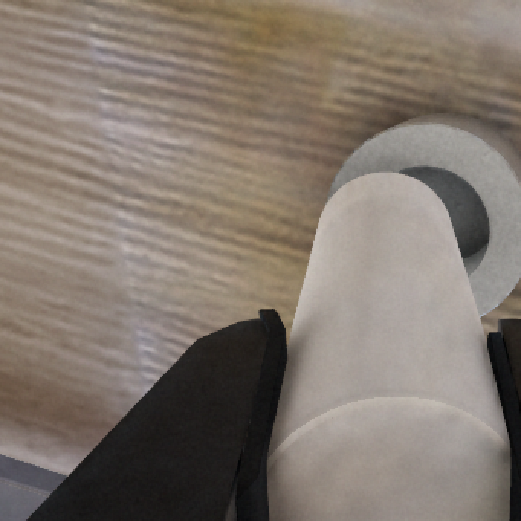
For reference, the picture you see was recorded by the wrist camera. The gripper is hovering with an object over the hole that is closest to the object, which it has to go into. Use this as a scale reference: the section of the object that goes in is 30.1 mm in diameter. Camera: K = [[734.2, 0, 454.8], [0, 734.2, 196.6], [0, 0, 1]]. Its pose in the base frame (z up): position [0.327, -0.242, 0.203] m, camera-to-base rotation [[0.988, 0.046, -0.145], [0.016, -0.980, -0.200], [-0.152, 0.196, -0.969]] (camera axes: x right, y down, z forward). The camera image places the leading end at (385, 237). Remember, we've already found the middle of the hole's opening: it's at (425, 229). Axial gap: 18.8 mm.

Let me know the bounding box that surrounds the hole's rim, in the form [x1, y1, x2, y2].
[363, 165, 489, 290]
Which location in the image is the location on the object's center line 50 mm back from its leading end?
(386, 341)
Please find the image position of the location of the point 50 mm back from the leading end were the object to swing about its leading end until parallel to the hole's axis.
(308, 315)
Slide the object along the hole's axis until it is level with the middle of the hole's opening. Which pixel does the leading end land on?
(403, 218)
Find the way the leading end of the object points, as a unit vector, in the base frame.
[-0.25, 0.08, -0.97]
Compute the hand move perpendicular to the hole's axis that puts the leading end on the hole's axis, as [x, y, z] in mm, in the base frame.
[5.5, -2.5, 0.0]
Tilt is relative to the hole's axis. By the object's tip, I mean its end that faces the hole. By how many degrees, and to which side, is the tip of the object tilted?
14.1° to the left
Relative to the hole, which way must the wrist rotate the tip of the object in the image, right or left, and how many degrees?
Right, 14.1 degrees
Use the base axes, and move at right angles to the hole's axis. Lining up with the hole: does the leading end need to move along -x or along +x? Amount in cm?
+x, 0.55 cm
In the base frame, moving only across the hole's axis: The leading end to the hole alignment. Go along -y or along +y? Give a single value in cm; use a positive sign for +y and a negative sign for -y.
-0.25
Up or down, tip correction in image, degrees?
Down 4.8°
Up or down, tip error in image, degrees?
Up 4.8°
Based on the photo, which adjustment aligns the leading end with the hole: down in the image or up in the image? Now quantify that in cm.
down, 0.26 cm
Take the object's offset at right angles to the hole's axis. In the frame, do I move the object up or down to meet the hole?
down
